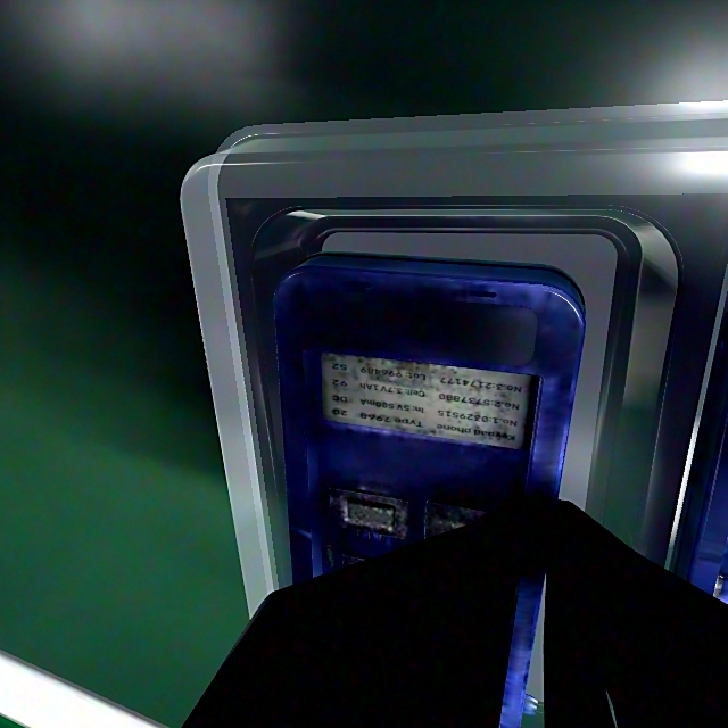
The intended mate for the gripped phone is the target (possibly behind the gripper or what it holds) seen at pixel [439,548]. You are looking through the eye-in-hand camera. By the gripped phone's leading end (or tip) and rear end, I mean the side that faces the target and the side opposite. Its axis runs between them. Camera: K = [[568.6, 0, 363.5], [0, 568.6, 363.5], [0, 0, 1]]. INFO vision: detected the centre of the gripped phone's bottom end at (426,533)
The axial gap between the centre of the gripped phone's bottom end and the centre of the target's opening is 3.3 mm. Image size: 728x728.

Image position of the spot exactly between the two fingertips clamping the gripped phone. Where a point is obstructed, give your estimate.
(537,525)
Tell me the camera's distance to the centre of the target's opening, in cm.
14.4 cm
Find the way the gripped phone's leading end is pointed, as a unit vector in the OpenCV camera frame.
[0.28, -0.38, 0.88]
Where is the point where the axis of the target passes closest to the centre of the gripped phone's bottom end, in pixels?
(437,558)
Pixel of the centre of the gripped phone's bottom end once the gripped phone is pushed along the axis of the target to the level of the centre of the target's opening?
(429,523)
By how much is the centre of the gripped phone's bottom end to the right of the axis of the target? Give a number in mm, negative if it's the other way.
-4.0
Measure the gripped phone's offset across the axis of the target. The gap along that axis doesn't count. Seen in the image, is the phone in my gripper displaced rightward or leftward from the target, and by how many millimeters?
Leftward, 4.0 mm
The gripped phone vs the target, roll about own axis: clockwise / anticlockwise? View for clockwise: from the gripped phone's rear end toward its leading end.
clockwise
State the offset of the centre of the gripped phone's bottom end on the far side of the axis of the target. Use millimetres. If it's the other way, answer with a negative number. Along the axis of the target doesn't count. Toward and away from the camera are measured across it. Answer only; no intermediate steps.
-6.0
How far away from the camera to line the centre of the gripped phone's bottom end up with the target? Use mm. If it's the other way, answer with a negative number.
6.0
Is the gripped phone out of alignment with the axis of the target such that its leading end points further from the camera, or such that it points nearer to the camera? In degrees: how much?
1° further
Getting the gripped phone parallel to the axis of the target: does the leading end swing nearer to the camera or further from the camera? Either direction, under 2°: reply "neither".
neither
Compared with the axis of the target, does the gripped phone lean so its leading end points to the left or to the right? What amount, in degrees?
1° left
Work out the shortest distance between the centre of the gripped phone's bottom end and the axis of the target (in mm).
7.3
